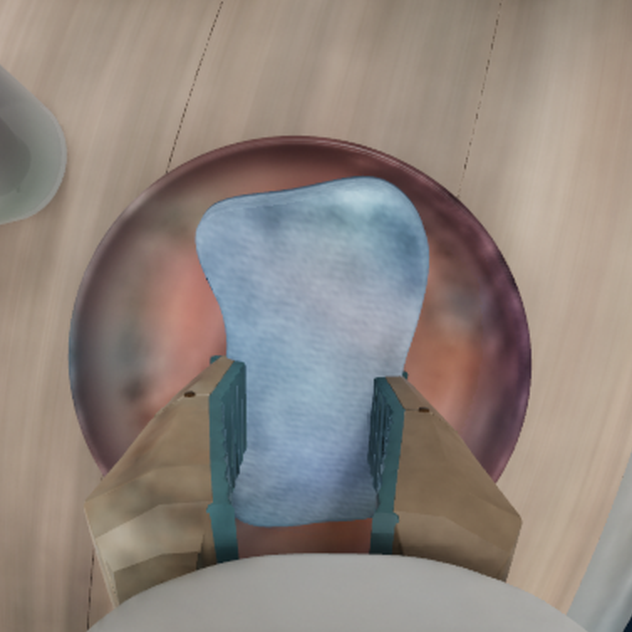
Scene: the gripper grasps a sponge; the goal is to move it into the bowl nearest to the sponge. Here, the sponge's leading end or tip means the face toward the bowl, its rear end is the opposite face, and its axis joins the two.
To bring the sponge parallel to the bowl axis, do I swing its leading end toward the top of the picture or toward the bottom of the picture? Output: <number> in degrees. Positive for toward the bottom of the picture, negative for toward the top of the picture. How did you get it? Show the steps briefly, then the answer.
Leading end at (313, 360)
20 mm back along its center line: (311, 385)
If it were straight, that would be at (312, 373)
The difference has a component of 12.2 px toward the bottom of the picture
At about 2.98 px/mm, that's 12.2 / 2.98 = 4.1 mm
Its rear end leans asin(4.1 / 20) = 12° that way, so its leading end points toward the top of the picture
=> +12
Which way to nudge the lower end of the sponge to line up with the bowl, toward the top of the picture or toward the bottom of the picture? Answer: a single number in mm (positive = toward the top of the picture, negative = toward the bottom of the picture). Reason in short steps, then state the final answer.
Leading end at (313, 360), bowl at (296, 384)
Gap along the axis ≈ 32.7 mm
Pushed straight in, it lands at (314, 343)
Its miss has a component of 40.9 px toward the top of the picture
Scale that way ≈ 2.32 px/mm
Offset = 40.9 / 2.32 = 17.6 mm
=> -17.6
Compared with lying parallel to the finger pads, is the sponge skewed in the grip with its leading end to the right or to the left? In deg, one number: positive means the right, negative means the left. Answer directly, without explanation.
+1
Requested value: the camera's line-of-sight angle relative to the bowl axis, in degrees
15
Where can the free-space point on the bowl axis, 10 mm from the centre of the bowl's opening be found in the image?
(294, 390)
